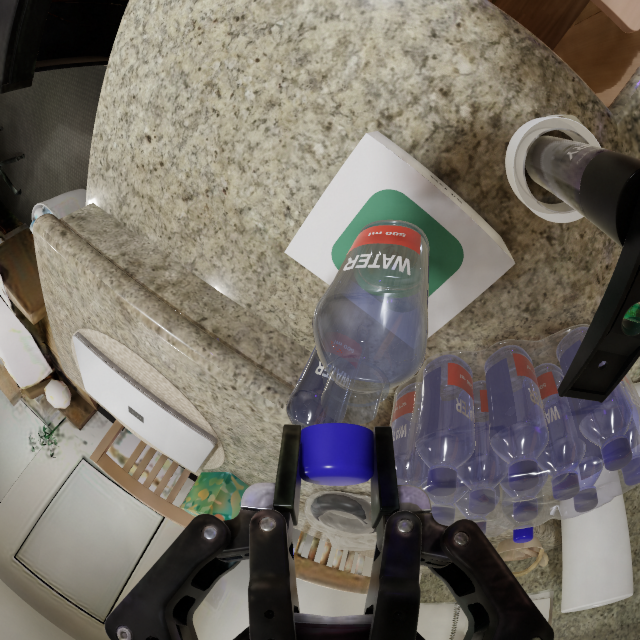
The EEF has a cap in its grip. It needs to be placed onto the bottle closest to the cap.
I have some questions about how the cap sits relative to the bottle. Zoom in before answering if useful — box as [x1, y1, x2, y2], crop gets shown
[260, 340, 430, 510]
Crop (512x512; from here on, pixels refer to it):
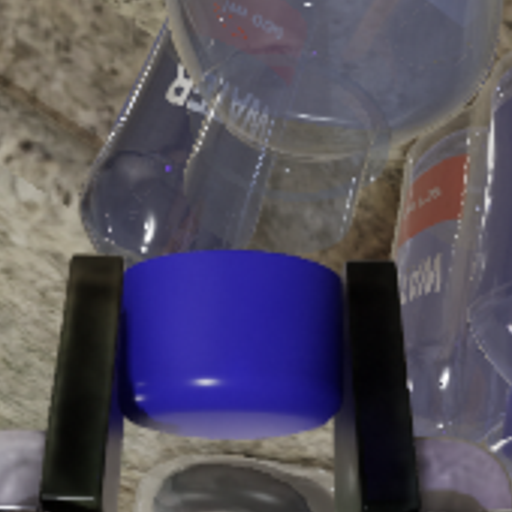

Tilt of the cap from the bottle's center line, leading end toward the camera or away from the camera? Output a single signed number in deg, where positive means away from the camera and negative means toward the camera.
-13

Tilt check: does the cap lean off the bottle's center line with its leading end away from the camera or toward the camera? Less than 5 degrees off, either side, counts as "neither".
Toward

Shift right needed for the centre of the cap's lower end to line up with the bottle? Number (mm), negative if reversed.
0.9

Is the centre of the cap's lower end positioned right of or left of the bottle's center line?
Left

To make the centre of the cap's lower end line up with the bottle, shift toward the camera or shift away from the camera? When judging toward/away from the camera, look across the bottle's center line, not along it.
Toward

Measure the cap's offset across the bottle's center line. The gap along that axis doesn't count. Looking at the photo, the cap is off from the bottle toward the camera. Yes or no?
No

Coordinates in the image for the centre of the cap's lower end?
(230, 286)

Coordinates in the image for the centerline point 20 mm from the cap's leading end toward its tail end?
(227, 426)

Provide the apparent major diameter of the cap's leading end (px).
224 px

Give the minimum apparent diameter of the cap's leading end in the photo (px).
69 px

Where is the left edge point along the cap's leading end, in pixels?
(117, 280)

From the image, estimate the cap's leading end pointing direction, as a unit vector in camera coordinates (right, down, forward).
[0.04, -0.78, 0.62]

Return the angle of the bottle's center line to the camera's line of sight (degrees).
53 degrees

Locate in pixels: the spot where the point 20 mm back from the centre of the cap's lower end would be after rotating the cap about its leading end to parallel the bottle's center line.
(187, 409)
